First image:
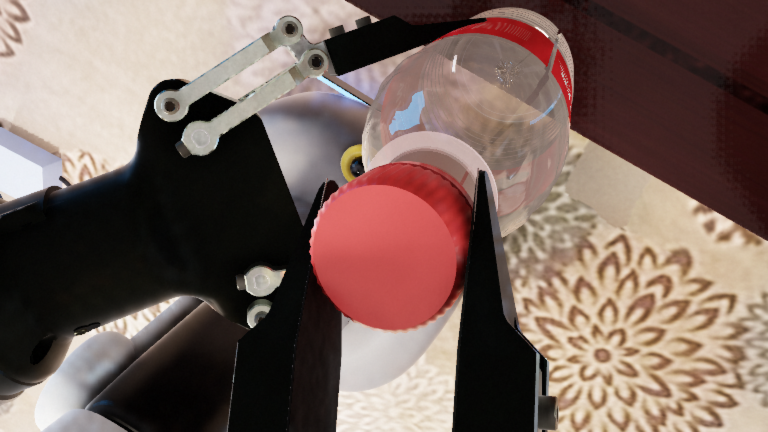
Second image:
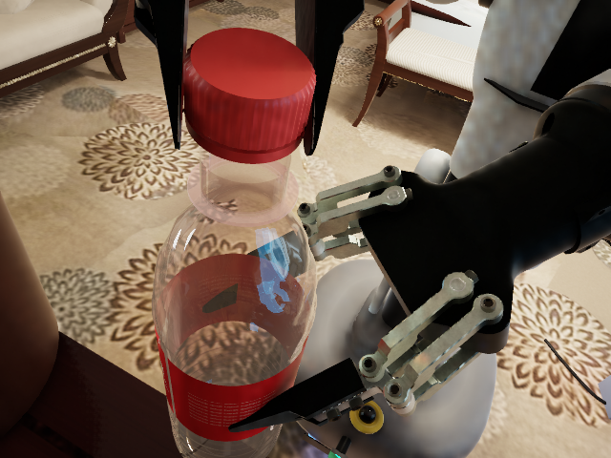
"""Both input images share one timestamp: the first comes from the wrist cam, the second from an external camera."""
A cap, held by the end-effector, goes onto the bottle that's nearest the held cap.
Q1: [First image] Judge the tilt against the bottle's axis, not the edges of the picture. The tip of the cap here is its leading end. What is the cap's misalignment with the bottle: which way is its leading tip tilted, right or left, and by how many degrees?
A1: Right, 2 degrees
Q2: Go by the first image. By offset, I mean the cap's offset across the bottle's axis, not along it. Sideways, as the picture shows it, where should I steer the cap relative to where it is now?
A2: Further left
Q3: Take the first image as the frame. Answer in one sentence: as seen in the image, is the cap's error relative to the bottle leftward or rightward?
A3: Its error is rightward.
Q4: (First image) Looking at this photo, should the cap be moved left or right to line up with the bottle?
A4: It should be moved left.
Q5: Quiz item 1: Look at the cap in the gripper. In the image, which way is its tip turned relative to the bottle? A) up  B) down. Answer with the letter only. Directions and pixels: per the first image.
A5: B
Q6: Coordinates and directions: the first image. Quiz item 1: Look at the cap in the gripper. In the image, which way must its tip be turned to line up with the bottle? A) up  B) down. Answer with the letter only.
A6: A
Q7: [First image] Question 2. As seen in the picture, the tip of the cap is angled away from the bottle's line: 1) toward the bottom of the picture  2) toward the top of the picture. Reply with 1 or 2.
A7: 1
